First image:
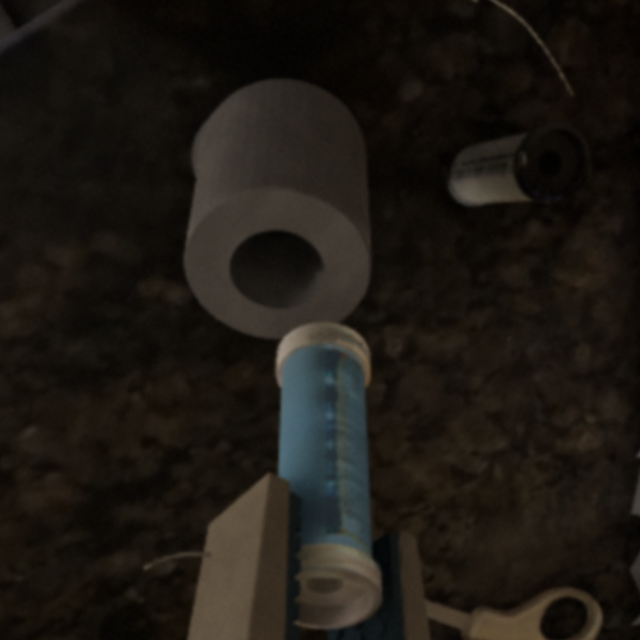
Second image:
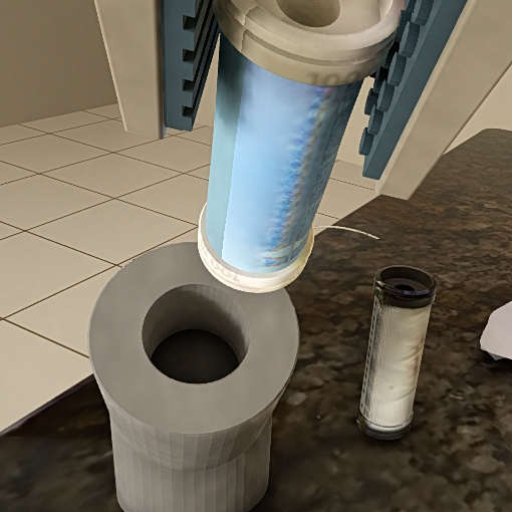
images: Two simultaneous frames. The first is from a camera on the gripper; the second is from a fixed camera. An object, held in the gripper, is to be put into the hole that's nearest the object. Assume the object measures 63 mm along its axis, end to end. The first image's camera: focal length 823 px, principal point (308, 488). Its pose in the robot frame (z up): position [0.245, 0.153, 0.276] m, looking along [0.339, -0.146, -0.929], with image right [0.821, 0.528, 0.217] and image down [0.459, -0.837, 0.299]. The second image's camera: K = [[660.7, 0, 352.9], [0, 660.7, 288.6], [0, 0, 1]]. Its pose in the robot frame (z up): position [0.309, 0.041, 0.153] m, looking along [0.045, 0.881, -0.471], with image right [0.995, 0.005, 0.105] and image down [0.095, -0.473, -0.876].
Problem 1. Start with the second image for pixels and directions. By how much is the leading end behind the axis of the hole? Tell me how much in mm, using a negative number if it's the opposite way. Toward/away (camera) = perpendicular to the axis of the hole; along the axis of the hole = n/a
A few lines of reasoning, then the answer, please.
The second image: leading end at (254, 243), hole at (197, 332)
The first image: leading end at (323, 356), hole at (277, 271)
Let g be the gap along the axis, d the offset away from the second image's camera, and s the offset to the right in the second image
s ≈ 8.4 mm
In the second image it looks 16.9 mm out along the axis: 0.34 g + 0.94 d - 0.08 s = 16.9
In the first image it looks 17.2 mm out along the axis: 0.63 g - 0.69 d + 0.37 s = 17.2
Solving: g = 30.7 mm, d = 7.6 mm
Answer: 7.6
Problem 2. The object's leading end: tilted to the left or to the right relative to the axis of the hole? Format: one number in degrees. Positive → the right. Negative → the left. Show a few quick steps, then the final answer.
Leading end at (254, 243)
50 mm back along its center line: (298, 45)
If it were straight, that would be at (297, 48)
The difference has a component of 0.2 px to the right
At about 8.59 px/mm, that's 0.2 / 8.59 = 0.0 mm
Its rear end leans asin(0.0 / 50) = 0° that way
Answer: 0
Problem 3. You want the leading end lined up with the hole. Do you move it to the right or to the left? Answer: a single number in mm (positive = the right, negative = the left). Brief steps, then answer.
Leading end at (254, 243), hole at (197, 332)
Gap along the axis ≈ 30.8 mm
Pushed straight in, it lands at (240, 306)
Its miss has a component of 38.5 px to the right
Scale that way ≈ 4.58 px/mm
Offset = 38.5 / 4.58 = 8.4 mm
Answer: -8.4
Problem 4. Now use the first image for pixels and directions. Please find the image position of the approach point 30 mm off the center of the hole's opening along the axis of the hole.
(272, 359)
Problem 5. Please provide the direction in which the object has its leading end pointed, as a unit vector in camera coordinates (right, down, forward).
[0.01, -0.80, 0.60]
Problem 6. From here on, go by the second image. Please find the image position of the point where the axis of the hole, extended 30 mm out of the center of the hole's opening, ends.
(201, 275)
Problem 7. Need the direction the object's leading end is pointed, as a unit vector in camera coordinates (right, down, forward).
[-0.23, 0.40, 0.88]
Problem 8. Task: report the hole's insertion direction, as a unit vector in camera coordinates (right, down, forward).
[-0.23, 0.40, 0.89]
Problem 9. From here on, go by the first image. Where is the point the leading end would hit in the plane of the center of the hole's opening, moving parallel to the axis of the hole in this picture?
(324, 265)
